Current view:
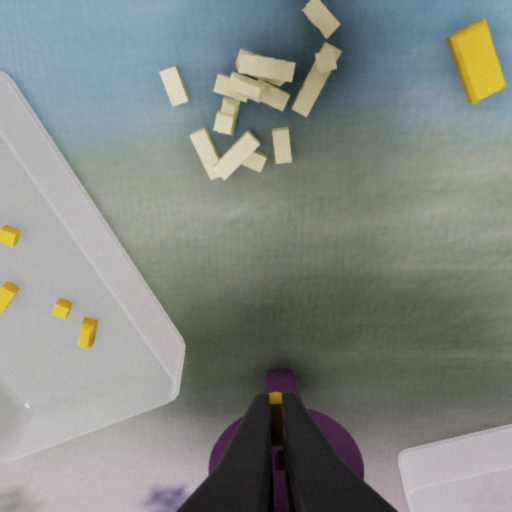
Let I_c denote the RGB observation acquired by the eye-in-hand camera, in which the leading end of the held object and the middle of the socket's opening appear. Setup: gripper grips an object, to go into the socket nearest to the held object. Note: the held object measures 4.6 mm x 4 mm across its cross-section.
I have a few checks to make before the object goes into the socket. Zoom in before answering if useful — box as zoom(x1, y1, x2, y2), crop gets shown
zoom(220, 330, 390, 500)
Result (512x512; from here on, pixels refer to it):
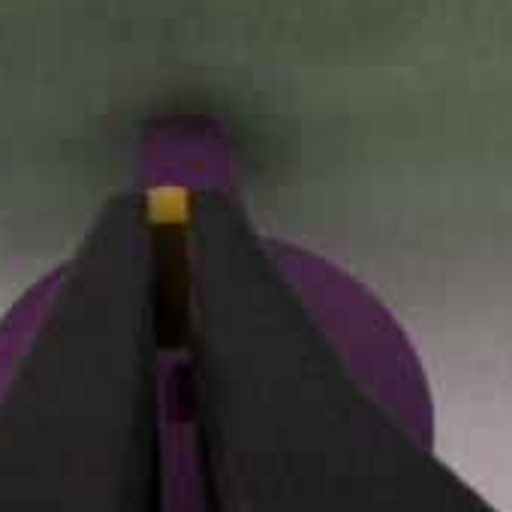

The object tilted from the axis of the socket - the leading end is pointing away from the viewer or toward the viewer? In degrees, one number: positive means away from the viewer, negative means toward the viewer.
-1

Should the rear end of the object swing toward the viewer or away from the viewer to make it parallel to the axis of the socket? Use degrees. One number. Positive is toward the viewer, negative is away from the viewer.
+1

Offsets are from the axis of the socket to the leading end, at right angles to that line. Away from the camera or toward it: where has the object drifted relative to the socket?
Toward it

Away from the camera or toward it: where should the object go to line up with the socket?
Away from it

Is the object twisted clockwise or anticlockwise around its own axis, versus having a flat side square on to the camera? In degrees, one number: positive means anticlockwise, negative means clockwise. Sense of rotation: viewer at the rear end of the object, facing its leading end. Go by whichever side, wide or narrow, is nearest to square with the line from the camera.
0

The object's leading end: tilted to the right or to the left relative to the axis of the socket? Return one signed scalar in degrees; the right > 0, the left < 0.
0

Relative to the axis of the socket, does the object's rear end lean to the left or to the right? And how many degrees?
0°

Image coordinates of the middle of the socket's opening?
[196, 391]

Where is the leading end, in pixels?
[172, 324]

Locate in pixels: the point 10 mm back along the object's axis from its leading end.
[167, 222]

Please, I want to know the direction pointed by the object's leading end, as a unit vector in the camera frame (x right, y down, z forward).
[0.05, 0.90, 0.42]

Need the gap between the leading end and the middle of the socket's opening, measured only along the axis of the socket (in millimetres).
13.1 mm

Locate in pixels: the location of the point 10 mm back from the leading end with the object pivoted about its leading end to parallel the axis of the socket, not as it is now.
[167, 224]

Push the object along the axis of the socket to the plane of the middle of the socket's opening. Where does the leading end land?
[177, 444]

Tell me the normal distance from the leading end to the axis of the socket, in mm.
5.5 mm
